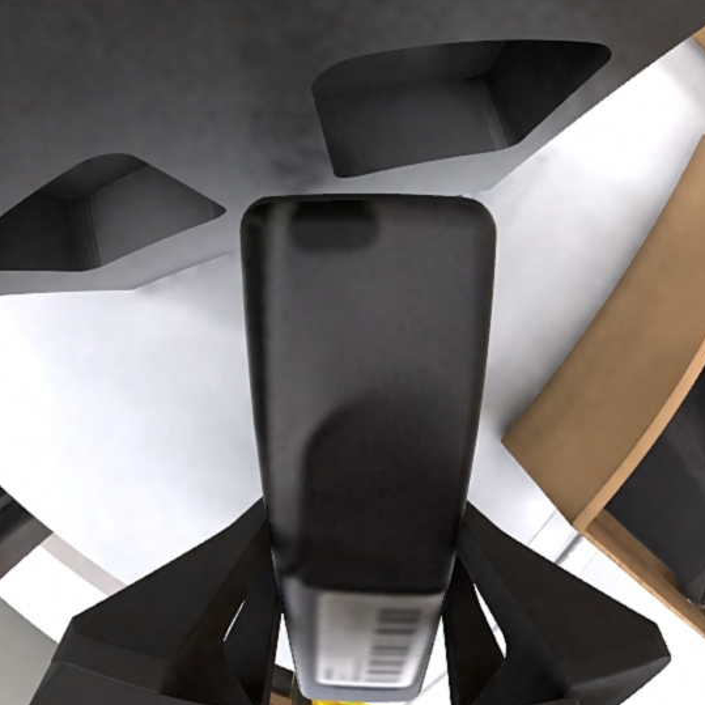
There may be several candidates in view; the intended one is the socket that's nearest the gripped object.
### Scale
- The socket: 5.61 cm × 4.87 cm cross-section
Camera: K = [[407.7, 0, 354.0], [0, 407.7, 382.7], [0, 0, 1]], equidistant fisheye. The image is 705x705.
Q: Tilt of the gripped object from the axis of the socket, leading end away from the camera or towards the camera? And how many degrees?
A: Towards, 6.3°

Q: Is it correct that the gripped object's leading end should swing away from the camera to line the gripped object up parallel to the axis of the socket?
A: Yes

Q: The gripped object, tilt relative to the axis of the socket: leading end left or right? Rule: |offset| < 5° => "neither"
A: Right

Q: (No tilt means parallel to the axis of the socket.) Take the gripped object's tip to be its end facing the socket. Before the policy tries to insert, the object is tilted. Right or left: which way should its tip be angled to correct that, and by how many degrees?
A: Left, 15.3 degrees

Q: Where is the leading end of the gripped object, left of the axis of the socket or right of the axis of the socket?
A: Left

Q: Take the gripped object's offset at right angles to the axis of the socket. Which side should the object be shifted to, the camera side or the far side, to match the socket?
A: The camera side, 8.3 mm.

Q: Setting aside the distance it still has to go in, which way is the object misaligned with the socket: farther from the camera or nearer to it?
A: Farther

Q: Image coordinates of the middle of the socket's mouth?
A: (448, 118)

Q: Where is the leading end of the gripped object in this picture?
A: (366, 202)

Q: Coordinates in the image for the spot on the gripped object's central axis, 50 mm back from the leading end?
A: (366, 417)

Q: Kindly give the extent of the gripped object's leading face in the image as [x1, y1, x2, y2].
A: [241, 196, 493, 211]

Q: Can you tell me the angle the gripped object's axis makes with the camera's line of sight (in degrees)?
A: 85.5°

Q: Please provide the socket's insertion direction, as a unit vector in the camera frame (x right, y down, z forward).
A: [-0.25, -0.95, -0.20]

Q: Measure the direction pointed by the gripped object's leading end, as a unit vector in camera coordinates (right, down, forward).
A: [-0.01, -0.93, -0.36]

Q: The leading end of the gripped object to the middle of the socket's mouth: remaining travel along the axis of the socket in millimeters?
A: 11.0 mm

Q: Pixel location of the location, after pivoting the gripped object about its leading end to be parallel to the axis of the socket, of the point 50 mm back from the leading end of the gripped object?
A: (420, 422)
